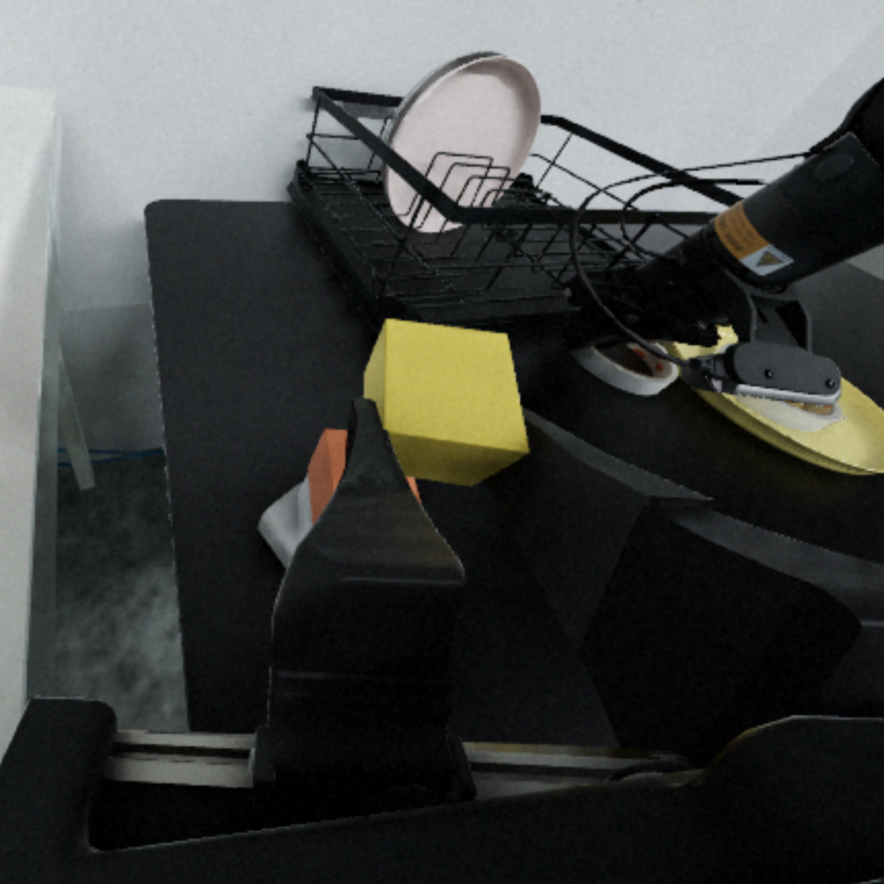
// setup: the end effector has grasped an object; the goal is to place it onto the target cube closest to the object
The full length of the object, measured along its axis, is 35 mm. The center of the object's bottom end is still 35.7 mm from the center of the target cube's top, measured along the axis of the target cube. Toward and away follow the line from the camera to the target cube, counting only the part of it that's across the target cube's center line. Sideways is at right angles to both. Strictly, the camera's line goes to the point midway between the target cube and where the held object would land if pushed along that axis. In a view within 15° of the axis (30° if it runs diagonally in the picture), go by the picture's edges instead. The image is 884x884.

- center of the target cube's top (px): (372, 469)
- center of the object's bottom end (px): (413, 425)
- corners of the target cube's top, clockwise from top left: (324, 427), (402, 432), (426, 516), (335, 514)
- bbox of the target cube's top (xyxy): [324, 427, 426, 516]
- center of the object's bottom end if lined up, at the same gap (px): (406, 419)
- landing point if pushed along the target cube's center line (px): (378, 474)
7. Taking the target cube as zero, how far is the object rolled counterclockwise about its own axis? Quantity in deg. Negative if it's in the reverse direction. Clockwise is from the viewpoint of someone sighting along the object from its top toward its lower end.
-9.9
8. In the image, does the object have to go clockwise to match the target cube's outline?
No.
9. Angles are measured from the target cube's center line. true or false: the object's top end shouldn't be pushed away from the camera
false
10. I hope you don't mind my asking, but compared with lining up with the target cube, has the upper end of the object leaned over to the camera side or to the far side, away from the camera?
Camera side
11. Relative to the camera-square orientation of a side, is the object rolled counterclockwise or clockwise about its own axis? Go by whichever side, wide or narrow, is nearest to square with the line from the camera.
counterclockwise
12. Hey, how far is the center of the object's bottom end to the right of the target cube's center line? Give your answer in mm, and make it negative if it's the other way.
3
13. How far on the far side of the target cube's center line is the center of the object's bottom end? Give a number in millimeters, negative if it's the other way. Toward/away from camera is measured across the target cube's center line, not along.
0
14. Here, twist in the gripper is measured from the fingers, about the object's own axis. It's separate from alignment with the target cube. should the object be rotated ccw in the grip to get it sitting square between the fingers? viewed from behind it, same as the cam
yes
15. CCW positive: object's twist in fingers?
-6.9°
